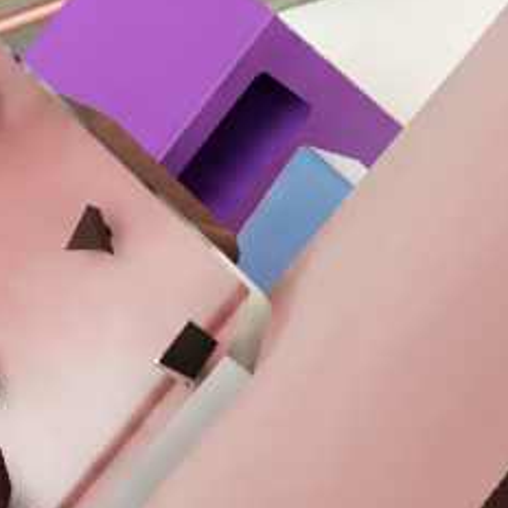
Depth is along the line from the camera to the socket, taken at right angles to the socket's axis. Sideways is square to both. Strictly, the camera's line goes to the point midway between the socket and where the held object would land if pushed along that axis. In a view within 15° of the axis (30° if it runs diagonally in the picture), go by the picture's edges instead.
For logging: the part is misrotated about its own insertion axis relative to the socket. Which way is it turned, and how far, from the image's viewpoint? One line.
counterclockwise 8 degrees
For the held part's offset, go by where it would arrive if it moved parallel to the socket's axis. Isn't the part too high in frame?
No
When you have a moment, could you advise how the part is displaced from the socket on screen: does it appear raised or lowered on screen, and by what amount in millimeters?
Lowered, 2 mm
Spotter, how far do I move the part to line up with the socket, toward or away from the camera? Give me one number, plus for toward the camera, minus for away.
-2 mm
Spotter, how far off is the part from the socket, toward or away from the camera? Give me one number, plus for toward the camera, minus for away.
+2 mm
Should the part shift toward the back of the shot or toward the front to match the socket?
Toward the back
